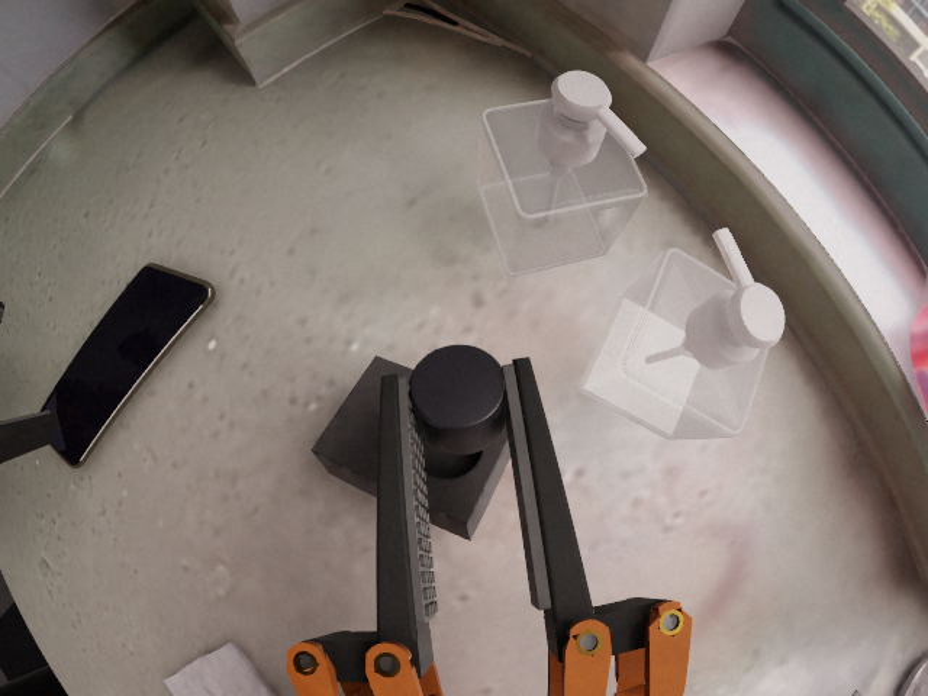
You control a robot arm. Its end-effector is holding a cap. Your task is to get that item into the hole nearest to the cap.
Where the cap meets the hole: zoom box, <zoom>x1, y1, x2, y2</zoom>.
<zoom>340, 310, 600, 570</zoom>
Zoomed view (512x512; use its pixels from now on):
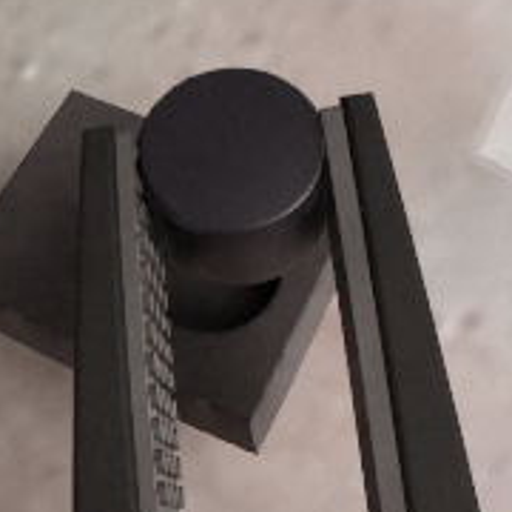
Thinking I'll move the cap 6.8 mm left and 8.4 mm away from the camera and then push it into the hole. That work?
No. Tilt the cap's tail end 4.2° away from the camera, pivoting on its leading end. Then make that move, and push it straight in.
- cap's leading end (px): [241, 205]
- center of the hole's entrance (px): [211, 267]
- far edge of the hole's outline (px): [201, 207]
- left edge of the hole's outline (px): [142, 279]
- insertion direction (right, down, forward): [0.07, 0.62, 0.78]
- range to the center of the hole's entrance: 17.0 cm
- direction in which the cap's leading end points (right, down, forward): [0.06, 0.56, 0.83]
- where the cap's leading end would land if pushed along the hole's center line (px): [254, 300]
